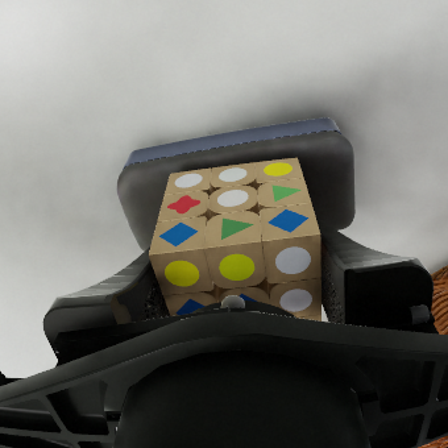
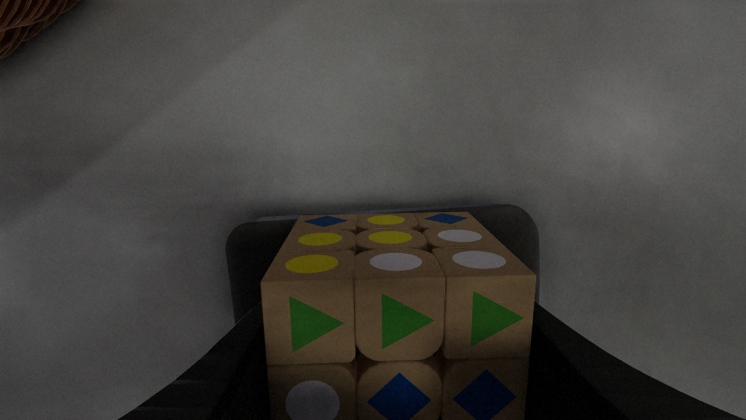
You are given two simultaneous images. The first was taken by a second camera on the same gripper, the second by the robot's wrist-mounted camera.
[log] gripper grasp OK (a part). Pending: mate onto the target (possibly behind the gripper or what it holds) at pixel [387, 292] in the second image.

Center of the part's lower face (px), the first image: (241, 218)
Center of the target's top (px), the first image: (238, 207)
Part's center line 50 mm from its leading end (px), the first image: (243, 294)
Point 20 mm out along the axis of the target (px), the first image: (239, 235)
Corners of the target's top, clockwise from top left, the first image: (111, 184), (351, 142), (353, 229), (146, 262)
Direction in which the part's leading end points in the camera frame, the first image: [-0.05, -0.57, 0.82]
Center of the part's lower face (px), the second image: (384, 291)
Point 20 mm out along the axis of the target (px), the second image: (390, 314)
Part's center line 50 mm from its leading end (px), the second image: (398, 384)
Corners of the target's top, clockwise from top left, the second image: (225, 233), (538, 211), (539, 347), (241, 370)
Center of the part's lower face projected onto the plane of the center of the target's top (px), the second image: (384, 286)
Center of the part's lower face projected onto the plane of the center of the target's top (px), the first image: (241, 210)
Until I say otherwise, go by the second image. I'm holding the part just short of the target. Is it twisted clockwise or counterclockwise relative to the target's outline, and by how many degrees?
Clockwise, 3 degrees.
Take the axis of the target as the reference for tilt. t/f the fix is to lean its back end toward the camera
true
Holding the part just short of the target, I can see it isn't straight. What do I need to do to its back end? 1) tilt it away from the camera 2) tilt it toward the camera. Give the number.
2
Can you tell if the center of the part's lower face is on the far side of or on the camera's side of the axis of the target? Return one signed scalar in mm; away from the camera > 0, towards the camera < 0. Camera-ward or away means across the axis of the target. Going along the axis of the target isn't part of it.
-2
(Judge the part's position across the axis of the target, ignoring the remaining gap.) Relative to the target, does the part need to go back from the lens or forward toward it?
Back from the lens, 2 mm.
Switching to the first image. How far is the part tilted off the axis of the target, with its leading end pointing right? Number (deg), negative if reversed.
1
